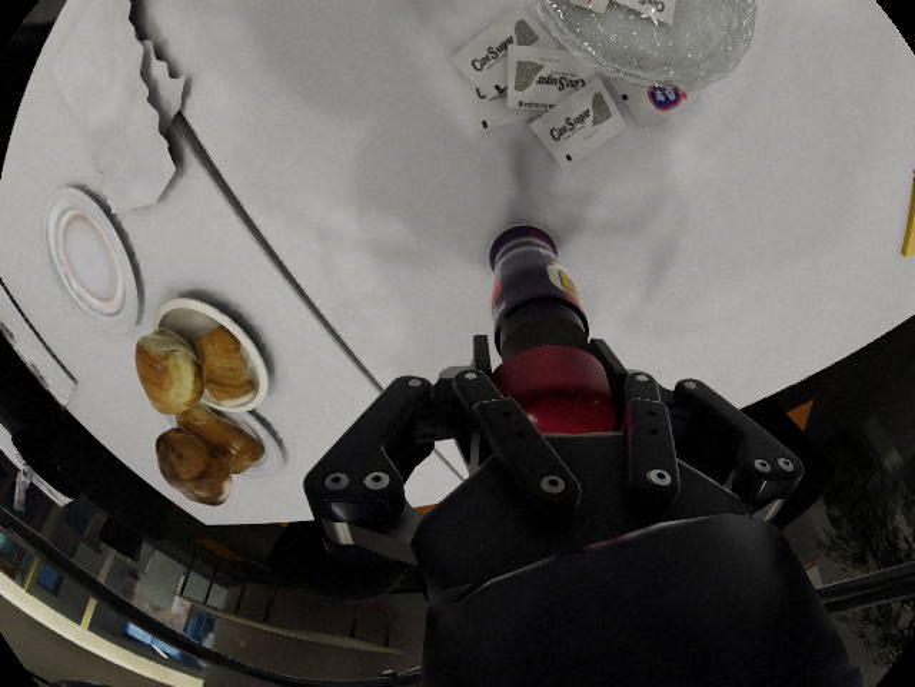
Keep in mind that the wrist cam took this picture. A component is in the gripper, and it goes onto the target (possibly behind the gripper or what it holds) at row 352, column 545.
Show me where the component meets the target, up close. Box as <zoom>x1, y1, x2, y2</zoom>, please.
<zoom>450, 250, 670, 470</zoom>
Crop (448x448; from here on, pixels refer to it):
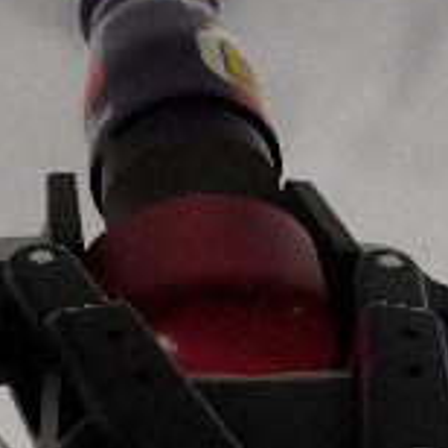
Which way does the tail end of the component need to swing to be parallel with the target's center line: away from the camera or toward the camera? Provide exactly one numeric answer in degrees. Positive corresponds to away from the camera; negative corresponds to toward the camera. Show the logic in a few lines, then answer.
Leading end at [195, 288]
20 mm back along its center line: [208, 369]
If it were straight, that would be at [208, 366]
The difference has a component of 3.0 px away from the camera
At about 3.34 px/mm, that's 3.0 / 3.34 = 0.9 mm
Its tail end leans asin(0.9 / 20) = 3° that way, so its leading end points toward the camera
Final answer: -3
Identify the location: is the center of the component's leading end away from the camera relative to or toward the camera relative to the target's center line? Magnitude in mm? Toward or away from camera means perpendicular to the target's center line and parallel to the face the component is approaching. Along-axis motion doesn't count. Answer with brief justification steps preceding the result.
Leading end at [195, 288], target at [193, 209]
Gap along the axis ≈ 28.0 mm
Pushed straight on, it lands at [179, 200]
Its miss has a component of 11.2 px toward the camera
Scale that way ≈ 3.36 px/mm
Offset = 11.2 / 3.36 = 3.3 mm
Final answer: Toward, 3.3 mm
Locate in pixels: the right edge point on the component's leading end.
[317, 263]
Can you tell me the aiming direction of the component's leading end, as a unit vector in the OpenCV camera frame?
[0.04, -0.65, 0.76]
